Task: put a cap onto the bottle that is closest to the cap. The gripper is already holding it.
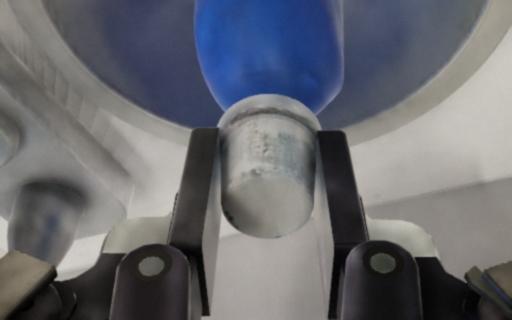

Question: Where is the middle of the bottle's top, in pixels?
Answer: (267,96)
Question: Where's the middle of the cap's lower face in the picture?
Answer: (268,139)
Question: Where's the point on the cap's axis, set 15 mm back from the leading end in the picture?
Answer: (267,178)
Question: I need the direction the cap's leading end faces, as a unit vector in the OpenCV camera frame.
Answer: [0.03, -0.60, 0.80]
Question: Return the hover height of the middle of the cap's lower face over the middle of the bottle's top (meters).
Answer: 0.0173
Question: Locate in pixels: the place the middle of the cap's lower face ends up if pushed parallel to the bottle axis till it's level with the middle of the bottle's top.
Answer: (270,88)
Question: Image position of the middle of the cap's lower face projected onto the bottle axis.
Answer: (265,146)
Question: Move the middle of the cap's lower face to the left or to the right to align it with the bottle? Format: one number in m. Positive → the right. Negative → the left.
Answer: -0.0008
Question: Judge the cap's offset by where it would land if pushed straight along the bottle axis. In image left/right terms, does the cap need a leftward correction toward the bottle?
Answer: Yes
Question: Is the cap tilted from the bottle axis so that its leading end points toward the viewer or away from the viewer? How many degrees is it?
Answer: 13° away
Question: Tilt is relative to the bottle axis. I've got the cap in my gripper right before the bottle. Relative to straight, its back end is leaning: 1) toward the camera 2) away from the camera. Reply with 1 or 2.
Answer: 1
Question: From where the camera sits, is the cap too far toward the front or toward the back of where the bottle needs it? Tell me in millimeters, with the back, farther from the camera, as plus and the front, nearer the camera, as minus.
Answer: -2.8 mm
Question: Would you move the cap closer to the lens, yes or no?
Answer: No
